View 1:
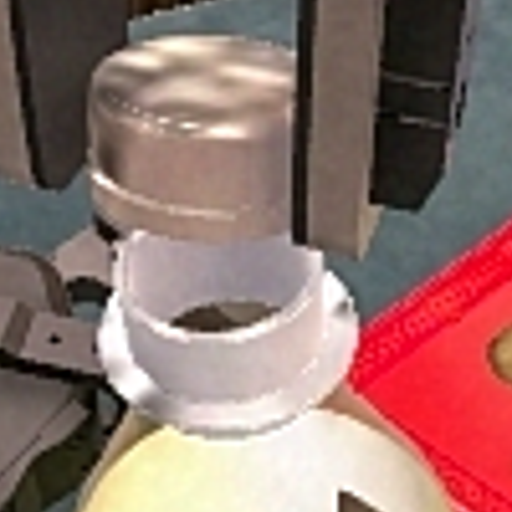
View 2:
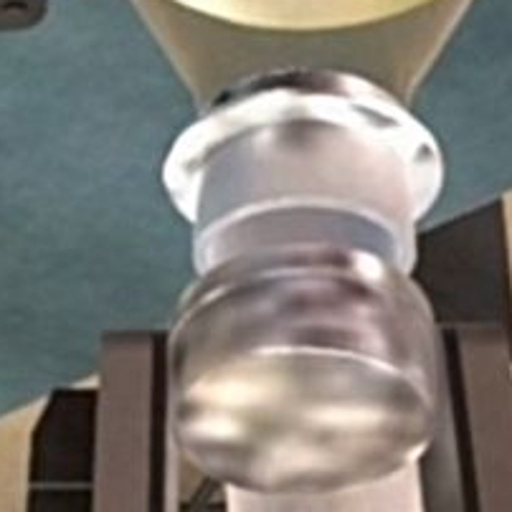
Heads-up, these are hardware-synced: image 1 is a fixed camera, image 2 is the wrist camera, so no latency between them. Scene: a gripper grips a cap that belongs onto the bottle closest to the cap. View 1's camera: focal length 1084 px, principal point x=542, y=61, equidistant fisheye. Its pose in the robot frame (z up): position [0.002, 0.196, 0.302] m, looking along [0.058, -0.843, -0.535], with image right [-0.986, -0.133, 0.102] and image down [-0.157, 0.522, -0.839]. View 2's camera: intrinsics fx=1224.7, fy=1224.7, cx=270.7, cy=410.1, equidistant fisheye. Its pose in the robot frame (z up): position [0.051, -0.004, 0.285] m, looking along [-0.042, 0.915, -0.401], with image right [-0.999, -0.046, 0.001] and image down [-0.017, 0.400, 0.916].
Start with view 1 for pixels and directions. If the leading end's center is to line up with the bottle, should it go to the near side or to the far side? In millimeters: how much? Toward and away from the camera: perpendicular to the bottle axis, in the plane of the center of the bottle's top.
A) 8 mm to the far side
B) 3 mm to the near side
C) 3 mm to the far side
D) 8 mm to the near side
B
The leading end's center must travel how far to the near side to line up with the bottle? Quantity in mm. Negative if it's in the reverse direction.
3
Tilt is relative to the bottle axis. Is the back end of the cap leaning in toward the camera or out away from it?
away
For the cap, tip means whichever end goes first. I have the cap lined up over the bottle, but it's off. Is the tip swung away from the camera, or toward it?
Toward the camera.
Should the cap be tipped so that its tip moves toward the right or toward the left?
Its tip should move toward the right.
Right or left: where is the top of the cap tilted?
right
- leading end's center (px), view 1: x=211, y=179
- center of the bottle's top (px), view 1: x=217, y=262
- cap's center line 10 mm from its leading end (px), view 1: x=214, y=96
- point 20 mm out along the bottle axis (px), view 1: x=202, y=122
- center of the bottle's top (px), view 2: x=304, y=262
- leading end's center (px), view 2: x=300, y=334
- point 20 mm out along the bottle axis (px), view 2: x=306, y=428
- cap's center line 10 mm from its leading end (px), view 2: x=305, y=410
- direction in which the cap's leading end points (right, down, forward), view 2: [-0.03, -0.81, 0.59]
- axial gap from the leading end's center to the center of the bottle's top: 10 mm
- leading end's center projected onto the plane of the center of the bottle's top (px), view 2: x=299, y=250
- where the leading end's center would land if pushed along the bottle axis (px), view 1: x=219, y=247
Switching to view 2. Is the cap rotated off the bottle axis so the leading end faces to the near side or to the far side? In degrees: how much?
far side, 12 degrees
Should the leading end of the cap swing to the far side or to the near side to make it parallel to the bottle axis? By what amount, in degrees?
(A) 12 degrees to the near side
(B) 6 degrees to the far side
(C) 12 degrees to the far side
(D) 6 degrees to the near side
A
